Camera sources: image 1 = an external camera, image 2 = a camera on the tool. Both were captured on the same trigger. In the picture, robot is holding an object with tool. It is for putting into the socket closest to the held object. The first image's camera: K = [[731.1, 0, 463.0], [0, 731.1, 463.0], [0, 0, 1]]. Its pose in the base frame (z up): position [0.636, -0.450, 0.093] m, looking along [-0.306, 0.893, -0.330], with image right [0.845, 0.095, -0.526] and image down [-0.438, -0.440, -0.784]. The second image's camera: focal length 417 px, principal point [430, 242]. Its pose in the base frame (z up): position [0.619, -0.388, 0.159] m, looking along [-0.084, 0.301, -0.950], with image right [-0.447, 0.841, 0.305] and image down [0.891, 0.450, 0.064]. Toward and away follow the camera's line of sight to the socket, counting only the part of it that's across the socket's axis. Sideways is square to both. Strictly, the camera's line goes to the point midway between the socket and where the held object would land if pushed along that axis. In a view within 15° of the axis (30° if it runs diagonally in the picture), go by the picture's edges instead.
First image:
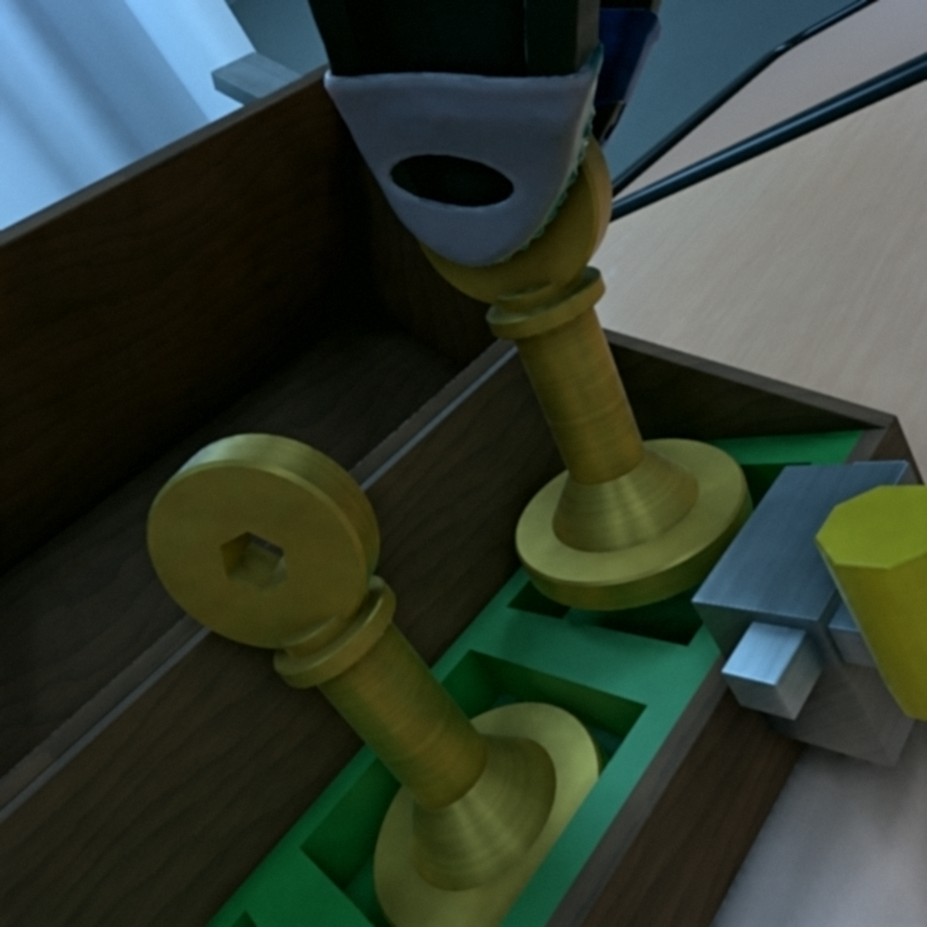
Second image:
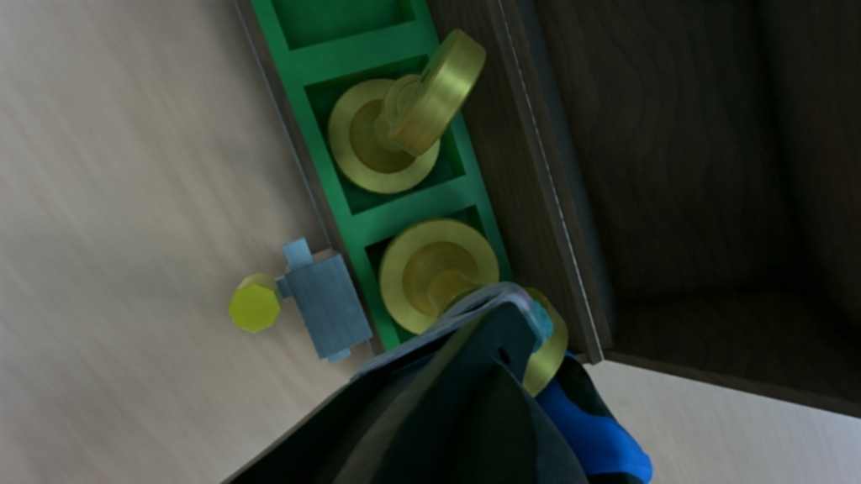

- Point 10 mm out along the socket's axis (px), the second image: [451, 286]
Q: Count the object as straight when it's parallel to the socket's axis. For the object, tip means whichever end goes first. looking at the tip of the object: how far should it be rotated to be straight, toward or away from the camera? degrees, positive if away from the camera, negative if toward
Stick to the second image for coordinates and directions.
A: -4°
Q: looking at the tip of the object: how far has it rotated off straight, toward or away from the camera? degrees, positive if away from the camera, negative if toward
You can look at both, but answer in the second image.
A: +4°
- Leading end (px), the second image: [437, 275]
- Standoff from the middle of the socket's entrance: 0.58 cm
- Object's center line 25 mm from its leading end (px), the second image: [455, 297]
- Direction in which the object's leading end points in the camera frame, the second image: [-0.18, -0.17, 0.97]
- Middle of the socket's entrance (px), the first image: [650, 538]
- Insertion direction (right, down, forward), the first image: [0.53, 0.78, 0.33]
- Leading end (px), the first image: [633, 530]
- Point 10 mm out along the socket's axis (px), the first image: [625, 496]
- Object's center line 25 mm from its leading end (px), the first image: [586, 409]
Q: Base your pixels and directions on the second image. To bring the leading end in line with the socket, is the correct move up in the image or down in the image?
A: Down
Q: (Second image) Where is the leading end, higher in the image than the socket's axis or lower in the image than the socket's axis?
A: Higher
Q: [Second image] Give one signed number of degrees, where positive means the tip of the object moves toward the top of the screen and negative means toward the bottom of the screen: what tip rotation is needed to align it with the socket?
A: -8
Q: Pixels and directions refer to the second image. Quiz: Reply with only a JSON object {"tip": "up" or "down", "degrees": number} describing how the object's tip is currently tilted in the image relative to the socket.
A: {"tip": "up", "degrees": 8}
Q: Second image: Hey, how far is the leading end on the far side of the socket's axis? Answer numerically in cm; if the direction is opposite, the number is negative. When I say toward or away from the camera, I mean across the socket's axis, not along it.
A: -0.45
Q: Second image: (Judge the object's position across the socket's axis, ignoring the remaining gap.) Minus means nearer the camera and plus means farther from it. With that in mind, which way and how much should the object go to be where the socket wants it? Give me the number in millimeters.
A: +4.5 mm
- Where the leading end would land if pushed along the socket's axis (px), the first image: [647, 555]
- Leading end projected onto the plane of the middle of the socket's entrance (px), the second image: [432, 273]
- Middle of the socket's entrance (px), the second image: [441, 281]
